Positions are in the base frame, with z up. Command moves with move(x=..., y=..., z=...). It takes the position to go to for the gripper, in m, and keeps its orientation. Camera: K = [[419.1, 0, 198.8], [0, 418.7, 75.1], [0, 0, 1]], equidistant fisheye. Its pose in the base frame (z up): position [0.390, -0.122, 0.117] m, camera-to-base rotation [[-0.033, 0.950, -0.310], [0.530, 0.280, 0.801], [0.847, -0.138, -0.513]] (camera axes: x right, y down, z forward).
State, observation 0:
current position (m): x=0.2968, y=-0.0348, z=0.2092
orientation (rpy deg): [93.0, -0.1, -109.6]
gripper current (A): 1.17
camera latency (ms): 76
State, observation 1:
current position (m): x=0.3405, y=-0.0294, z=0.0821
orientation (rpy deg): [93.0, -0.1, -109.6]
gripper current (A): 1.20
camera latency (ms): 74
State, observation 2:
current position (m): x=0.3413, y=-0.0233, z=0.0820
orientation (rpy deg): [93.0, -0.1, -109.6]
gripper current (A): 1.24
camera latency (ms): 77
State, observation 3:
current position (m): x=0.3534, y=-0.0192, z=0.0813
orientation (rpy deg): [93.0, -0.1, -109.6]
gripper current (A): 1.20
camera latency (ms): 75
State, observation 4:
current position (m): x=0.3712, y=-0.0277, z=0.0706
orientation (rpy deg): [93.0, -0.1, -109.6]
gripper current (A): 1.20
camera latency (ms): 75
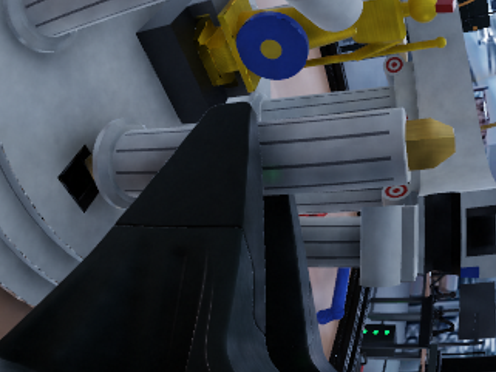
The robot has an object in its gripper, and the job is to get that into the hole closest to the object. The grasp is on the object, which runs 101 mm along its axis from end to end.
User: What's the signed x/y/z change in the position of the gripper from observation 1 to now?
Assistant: x=0.0307, y=0.0017, z=-0.0115

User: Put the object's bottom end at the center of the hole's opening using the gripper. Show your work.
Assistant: Now at x=0.3712, y=-0.0277, z=0.0706
Move by x=0.0050, y=-0.0036, z=-0.0005
x: 0.3712 + 0.0050 = 0.3762
y: -0.0277 - 0.0036 = -0.0313
z: 0.0706 - 0.0005 = 0.0701
Final answer: move(x=0.3762, y=-0.0313, z=0.0701)
